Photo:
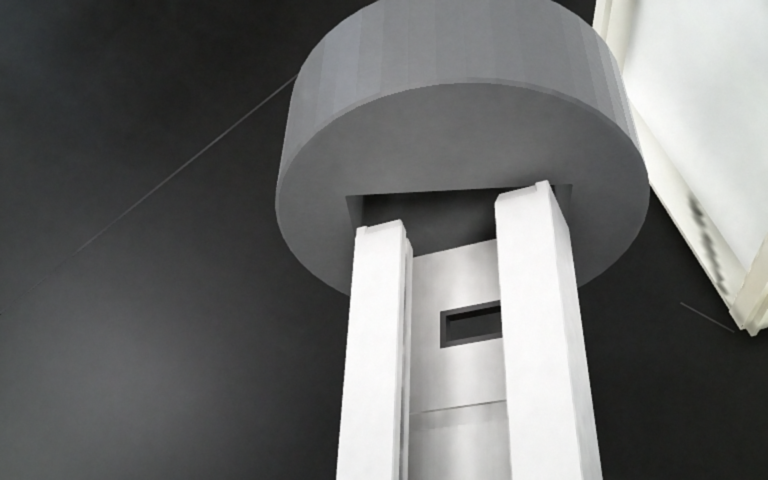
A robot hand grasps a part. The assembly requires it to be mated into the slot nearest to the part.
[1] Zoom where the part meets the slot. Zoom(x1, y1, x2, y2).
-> zoom(230, 40, 670, 480)
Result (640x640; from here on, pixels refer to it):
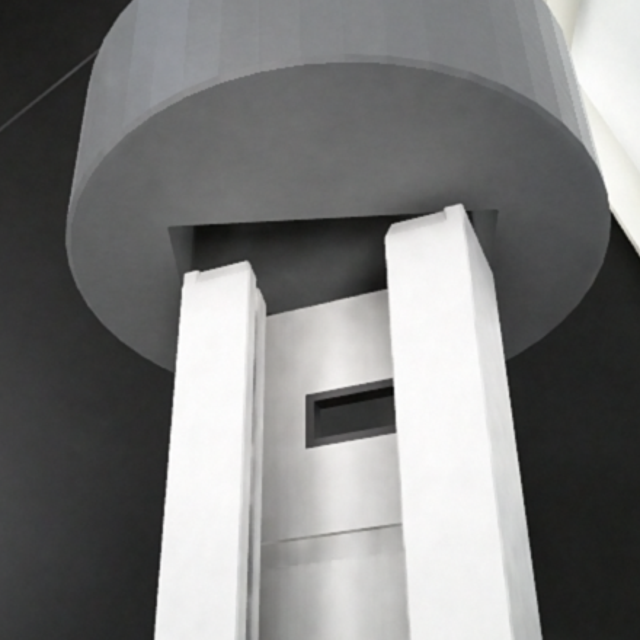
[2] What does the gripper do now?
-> Twist the part 19° clockwise, as seen from its rear end. Then slide it straight in.
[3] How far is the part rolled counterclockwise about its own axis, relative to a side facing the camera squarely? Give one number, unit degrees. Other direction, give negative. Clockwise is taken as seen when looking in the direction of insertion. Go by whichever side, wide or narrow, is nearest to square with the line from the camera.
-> 19
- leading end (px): (336, 273)
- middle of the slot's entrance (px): (332, 266)
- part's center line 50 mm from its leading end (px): (344, 558)
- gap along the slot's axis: 1.4 mm
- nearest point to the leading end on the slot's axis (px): (332, 272)
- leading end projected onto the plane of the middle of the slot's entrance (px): (336, 266)
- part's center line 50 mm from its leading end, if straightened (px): (349, 554)
